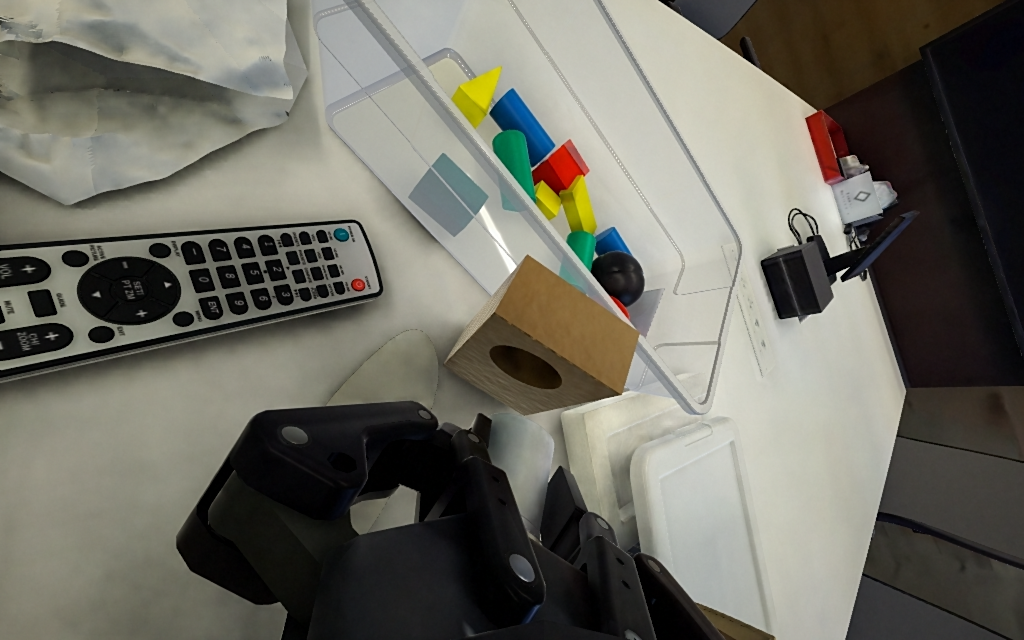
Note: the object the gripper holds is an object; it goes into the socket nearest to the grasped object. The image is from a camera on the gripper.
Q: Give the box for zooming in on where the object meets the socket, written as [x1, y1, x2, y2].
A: [450, 350, 630, 530]
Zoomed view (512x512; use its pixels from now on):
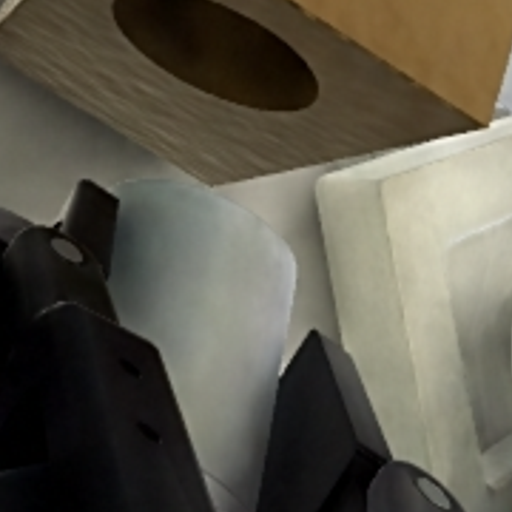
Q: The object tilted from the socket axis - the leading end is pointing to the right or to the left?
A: left
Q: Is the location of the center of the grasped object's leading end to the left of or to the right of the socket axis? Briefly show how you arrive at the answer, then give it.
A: Leading end at (196, 239), socket at (212, 52)
Gap along the axis ≈ 31.9 mm
Pushed straight in, it lands at (262, 84)
Its miss has a component of 59.3 px to the right
Scale that way ≈ 5.26 px/mm
Offset = 59.3 / 5.26 = 11.3 mm
So: right
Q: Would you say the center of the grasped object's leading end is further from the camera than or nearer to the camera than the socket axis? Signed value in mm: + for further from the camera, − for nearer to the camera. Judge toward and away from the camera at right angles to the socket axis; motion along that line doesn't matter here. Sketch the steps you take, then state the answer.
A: Leading end at (196, 239), socket at (212, 52)
Gap along the axis ≈ 31.9 mm
Pushed straight in, it lands at (262, 84)
Its miss has a component of 7.9 px further from the camera
Scale that way ≈ 1.99 px/mm
Offset = 7.9 / 1.99 = 4.0 mm
So: 4.0
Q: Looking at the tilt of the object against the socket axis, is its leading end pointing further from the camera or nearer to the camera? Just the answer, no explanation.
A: further
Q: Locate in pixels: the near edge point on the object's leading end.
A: (219, 191)
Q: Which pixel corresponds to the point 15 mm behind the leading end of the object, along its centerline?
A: (168, 318)
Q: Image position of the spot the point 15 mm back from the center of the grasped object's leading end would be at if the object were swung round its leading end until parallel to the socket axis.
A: (160, 322)
